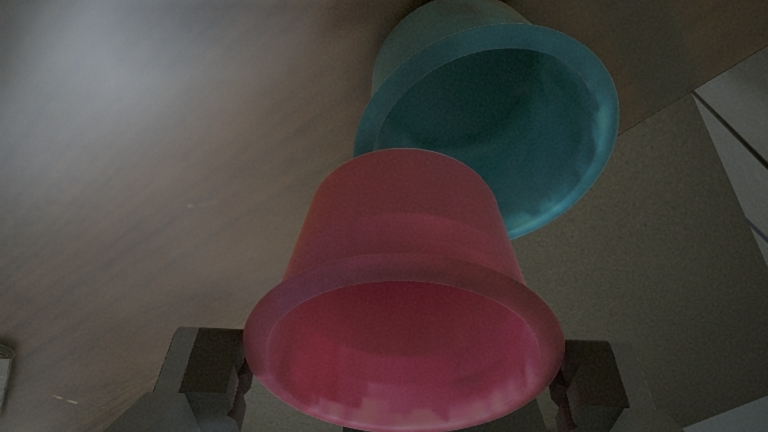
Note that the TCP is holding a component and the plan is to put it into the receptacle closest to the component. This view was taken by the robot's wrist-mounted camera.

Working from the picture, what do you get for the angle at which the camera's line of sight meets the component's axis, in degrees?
45

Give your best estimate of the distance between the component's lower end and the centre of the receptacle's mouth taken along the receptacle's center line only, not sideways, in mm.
9.0

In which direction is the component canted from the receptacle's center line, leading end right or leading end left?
right

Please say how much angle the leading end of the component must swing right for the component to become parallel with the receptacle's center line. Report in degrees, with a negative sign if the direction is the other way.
-8

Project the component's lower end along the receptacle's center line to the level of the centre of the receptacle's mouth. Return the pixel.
(399, 199)

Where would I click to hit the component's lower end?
(403, 219)

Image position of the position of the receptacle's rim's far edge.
(503, 233)

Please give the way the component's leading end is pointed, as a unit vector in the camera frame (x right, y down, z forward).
[0.03, -0.70, 0.71]

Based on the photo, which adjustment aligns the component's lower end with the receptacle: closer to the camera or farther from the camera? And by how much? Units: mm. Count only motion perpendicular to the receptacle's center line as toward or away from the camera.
5.8 mm closer

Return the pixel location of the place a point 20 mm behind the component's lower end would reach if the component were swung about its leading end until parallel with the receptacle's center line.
(413, 272)

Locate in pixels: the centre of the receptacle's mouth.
(487, 156)
